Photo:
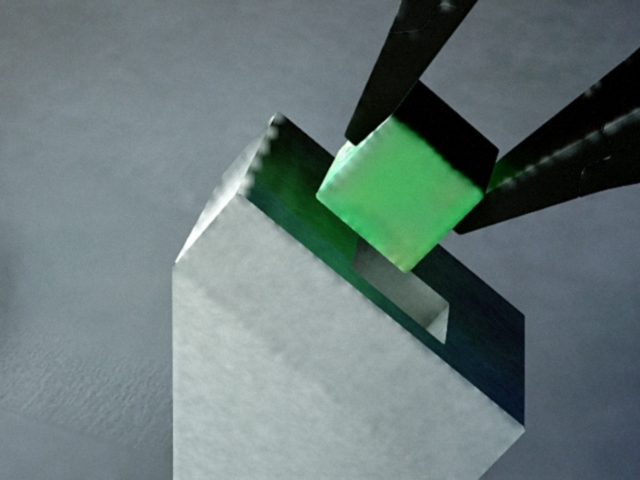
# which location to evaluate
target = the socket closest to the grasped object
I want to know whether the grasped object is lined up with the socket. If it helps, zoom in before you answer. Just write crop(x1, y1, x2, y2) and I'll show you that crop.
crop(140, 50, 530, 440)
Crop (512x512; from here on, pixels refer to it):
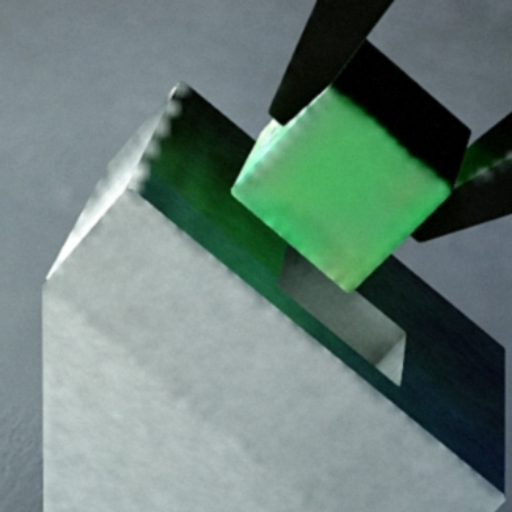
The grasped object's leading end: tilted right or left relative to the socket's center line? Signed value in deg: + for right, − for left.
-2
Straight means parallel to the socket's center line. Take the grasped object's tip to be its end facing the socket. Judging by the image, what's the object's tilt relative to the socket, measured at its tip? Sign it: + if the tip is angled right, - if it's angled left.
-2°
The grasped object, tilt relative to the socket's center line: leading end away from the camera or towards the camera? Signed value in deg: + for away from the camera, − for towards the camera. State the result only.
9
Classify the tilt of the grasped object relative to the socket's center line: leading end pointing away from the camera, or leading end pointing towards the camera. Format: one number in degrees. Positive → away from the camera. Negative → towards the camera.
9
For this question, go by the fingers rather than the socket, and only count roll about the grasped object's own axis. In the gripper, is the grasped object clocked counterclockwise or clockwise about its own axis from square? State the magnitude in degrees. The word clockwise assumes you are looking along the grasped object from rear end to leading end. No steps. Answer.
0 degrees
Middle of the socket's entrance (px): [343, 310]
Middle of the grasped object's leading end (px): [303, 212]
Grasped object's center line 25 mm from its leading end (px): [396, 117]
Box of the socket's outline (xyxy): [276, 236, 406, 387]
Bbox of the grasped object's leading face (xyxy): [228, 132, 373, 296]
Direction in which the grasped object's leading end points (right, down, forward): [-0.62, 0.64, 0.45]
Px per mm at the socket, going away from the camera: 1.7
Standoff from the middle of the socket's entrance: 9.2 mm
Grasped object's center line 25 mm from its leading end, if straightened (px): [397, 107]
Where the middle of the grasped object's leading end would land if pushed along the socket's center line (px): [269, 250]
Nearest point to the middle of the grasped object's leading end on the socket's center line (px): [377, 273]
